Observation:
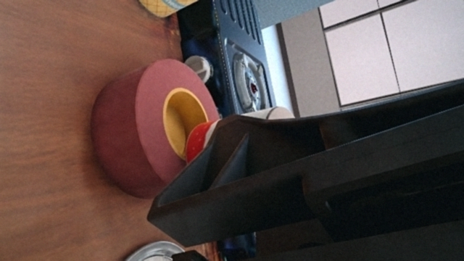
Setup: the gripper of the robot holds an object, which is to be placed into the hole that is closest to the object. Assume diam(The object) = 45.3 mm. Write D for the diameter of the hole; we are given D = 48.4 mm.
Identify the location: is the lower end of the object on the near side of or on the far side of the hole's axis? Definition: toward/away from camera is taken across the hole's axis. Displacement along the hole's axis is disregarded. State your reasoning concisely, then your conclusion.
Leading end at (209, 154), hole at (189, 125)
Gap along the axis ≈ 6.4 mm
Pushed straight in, it lands at (201, 155)
Its miss has a component of 5.2 px to the far side
Scale that way ≈ 0.79 px/mm
Offset = 5.2 / 0.79 = 6.6 mm
=> Far side
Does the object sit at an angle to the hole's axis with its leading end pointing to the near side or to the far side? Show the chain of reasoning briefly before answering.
If it were straight, the object would be seen about 59° from end-on
It's seen about 45° from end-on
Its rear end leans 59 - 45 = 14° to the near side, so its leading end points to the far side
=> Far side
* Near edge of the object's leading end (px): (184, 161)
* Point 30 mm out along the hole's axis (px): (227, 115)
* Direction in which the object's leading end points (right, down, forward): [-0.77, 0.14, 0.63]
